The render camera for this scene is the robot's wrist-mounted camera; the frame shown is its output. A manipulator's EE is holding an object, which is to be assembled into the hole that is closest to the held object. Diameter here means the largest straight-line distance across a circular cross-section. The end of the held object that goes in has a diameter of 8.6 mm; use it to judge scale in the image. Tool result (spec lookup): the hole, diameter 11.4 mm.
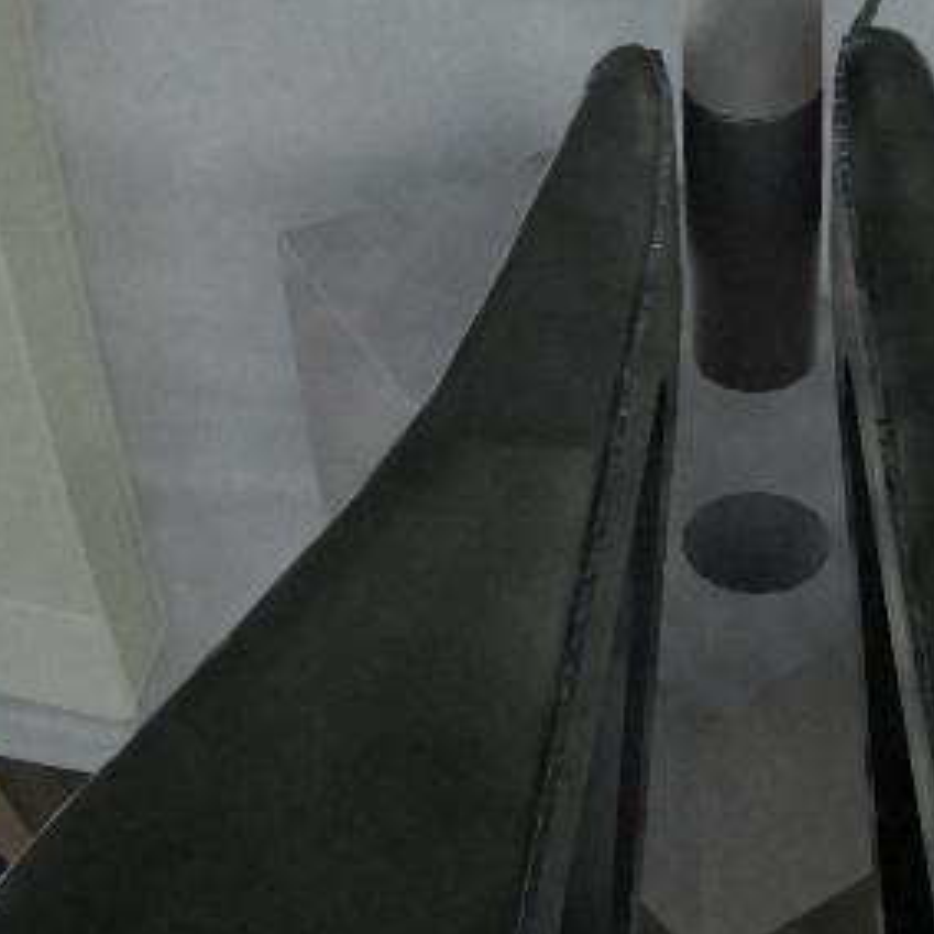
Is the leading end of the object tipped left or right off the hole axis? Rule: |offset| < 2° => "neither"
neither
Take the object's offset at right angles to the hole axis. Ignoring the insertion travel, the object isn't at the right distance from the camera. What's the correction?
Move it farther from the camera.
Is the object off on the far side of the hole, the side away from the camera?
No
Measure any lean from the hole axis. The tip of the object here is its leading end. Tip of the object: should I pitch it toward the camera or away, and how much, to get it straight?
Toward, 3°
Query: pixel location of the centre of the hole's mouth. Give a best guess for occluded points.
[756, 541]
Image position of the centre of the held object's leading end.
[755, 351]
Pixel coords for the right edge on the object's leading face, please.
[820, 351]
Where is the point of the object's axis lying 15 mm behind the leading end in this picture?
[753, 188]
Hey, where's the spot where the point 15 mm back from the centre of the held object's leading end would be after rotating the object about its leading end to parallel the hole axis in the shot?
[757, 180]
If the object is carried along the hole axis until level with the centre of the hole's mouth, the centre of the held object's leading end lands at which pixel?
[752, 577]
